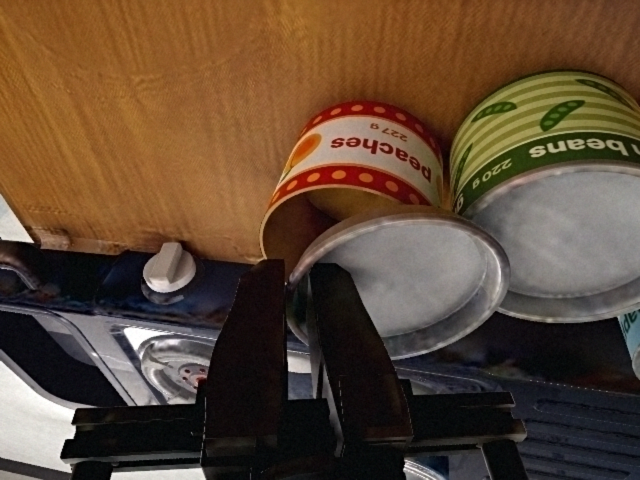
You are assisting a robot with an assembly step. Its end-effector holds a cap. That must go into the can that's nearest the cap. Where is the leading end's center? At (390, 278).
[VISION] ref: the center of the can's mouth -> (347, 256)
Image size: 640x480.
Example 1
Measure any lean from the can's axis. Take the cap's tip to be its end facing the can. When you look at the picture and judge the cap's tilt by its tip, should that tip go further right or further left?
The tip should go further right.
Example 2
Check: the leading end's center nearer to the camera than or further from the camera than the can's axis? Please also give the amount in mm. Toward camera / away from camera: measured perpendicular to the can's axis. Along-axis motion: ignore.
11 mm nearer
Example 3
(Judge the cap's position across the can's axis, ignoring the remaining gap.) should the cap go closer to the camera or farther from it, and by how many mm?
farther from the camera, 11 mm
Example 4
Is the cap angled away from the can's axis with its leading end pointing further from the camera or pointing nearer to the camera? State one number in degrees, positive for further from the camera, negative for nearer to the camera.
2
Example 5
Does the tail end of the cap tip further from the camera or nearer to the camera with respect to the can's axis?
nearer
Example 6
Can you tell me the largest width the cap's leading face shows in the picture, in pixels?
198
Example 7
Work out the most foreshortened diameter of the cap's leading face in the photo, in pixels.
125
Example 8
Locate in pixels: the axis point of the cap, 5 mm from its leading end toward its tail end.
(393, 291)
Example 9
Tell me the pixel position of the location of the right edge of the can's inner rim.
(437, 271)
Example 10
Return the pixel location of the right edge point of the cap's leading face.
(484, 274)
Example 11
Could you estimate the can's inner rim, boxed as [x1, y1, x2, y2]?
[263, 186, 439, 309]
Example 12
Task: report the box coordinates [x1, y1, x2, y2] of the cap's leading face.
[292, 203, 488, 333]
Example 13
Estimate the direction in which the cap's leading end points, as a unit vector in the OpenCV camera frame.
[-0.09, -0.70, 0.71]
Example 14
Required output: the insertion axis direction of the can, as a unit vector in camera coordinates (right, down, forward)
[0.19, -0.70, 0.69]
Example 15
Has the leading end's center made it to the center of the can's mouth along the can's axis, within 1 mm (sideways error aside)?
no
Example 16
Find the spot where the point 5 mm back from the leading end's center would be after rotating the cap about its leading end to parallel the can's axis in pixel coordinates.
(389, 291)
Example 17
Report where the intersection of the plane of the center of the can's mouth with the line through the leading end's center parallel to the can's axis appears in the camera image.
(394, 242)
